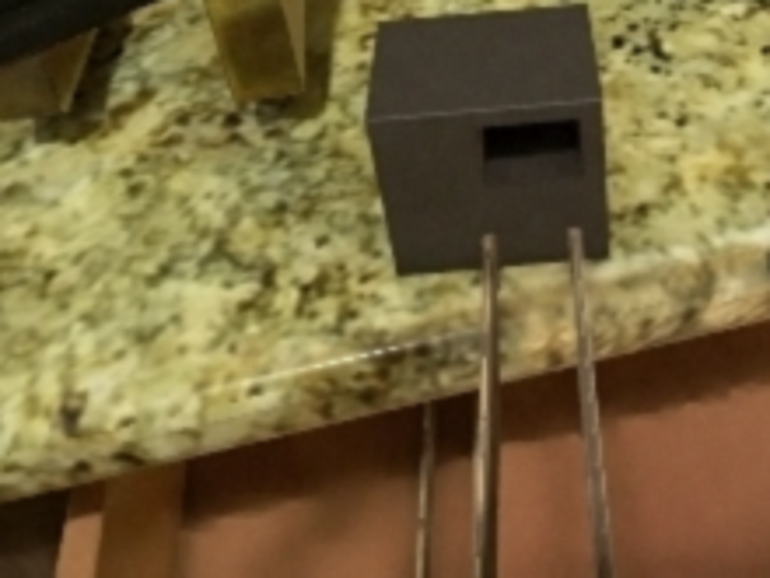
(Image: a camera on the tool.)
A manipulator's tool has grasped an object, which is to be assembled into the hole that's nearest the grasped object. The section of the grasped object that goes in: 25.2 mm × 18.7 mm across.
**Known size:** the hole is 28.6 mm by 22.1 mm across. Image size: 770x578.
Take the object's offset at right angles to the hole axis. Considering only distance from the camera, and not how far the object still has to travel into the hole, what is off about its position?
It is too far from the camera
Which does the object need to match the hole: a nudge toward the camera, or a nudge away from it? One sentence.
It needs a nudge toward the camera.
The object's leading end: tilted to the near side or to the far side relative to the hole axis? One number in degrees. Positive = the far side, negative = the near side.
13.7
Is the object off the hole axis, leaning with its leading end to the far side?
yes
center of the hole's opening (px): (530, 152)
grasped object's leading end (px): (533, 258)
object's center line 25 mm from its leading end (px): (536, 325)
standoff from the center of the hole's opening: 31.0 mm
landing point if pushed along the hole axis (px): (528, 169)
